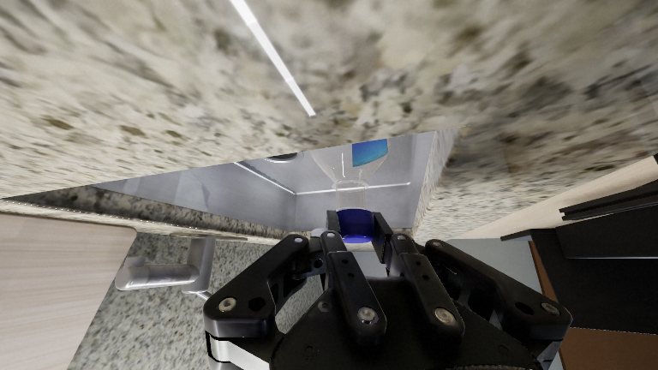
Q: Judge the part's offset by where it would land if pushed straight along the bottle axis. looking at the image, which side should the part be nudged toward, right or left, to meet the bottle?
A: left
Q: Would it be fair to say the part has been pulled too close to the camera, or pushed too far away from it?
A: pulled
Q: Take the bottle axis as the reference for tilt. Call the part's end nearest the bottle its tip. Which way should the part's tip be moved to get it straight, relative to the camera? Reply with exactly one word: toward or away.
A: toward
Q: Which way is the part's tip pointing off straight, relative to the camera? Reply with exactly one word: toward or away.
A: away
